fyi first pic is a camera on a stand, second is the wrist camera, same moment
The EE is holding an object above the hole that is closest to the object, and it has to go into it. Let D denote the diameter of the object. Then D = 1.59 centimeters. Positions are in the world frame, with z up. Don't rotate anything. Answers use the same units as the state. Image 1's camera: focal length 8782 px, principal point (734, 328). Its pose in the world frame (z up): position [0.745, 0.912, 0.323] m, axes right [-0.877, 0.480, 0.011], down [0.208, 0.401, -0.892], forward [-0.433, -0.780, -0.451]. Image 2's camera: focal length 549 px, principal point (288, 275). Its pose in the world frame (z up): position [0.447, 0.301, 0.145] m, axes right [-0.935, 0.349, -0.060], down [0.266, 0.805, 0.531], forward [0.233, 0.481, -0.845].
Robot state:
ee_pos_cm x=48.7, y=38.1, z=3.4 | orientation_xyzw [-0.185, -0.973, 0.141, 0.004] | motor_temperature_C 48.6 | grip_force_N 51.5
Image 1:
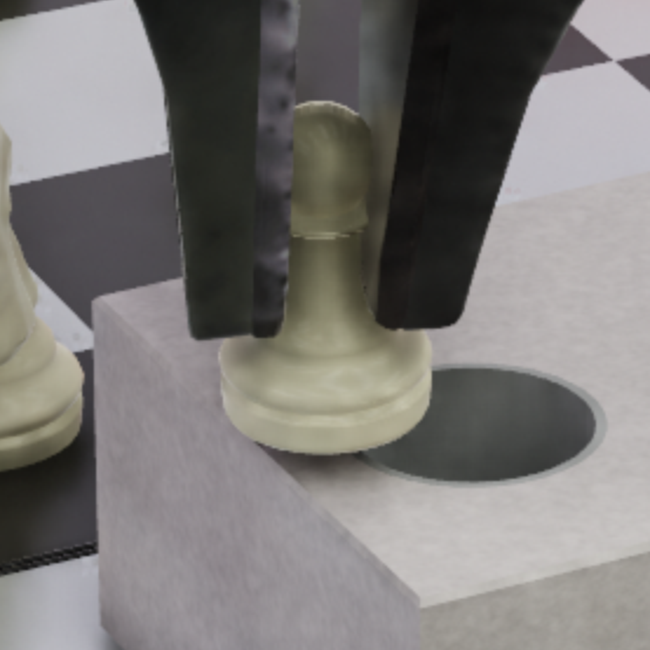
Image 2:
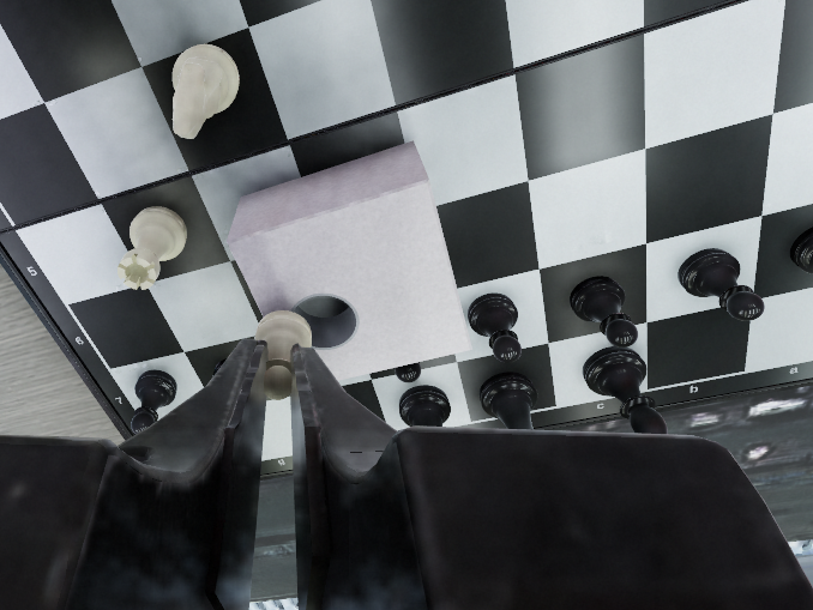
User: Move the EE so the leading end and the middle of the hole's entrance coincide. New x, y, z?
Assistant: x=47.6, y=38.4, z=3.1
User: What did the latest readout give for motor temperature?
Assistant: 48.6 C
